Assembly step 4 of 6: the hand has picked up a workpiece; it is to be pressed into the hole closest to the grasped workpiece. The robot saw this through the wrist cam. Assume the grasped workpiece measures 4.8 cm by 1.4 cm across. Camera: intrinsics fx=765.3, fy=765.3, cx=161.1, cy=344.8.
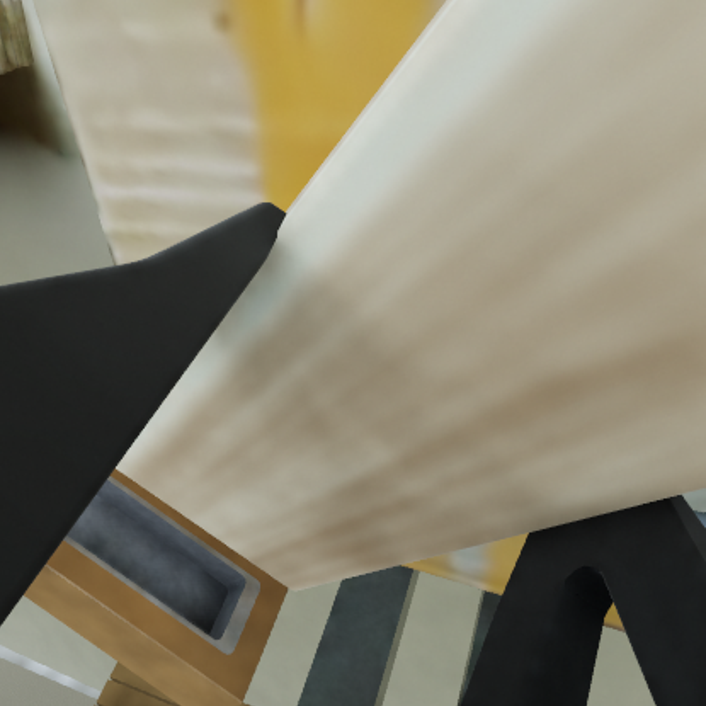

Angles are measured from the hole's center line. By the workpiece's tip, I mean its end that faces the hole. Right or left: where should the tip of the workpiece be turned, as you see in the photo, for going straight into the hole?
left

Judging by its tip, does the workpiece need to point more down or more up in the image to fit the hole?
down

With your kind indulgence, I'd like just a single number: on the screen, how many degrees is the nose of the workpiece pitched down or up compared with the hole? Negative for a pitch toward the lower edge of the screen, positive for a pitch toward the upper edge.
+8°
